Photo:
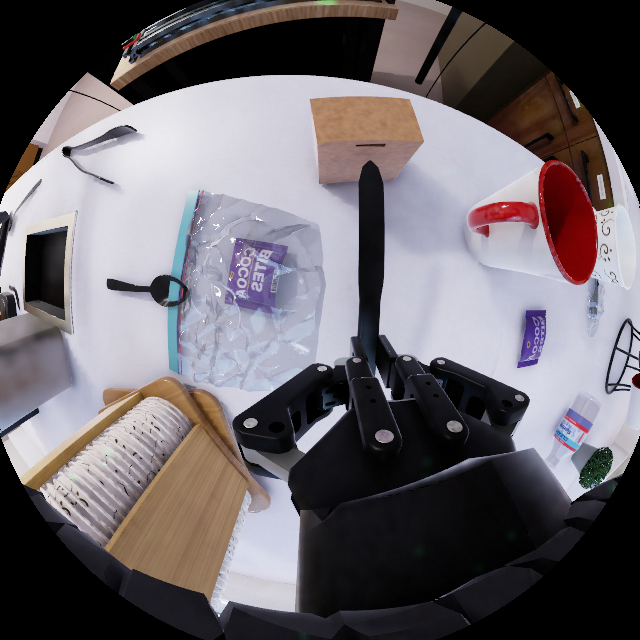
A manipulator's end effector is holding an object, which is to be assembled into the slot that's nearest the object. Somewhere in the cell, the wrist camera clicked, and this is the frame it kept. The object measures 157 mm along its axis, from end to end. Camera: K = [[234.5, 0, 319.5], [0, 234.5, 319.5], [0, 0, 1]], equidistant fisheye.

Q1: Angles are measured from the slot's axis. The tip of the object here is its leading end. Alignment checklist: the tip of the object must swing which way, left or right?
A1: left
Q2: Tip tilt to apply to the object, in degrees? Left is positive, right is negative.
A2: +8.8°
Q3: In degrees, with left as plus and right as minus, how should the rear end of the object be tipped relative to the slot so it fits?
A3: -8.8°
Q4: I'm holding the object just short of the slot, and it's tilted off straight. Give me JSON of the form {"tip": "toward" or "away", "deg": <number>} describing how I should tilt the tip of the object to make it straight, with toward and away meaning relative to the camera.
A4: {"tip": "away", "deg": 7.5}
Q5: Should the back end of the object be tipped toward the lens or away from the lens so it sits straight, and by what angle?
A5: Toward the lens, 7.5°
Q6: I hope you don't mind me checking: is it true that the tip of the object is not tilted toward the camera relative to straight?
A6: No
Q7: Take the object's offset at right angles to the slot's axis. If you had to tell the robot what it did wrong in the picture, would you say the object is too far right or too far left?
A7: I'd say it's too far left.
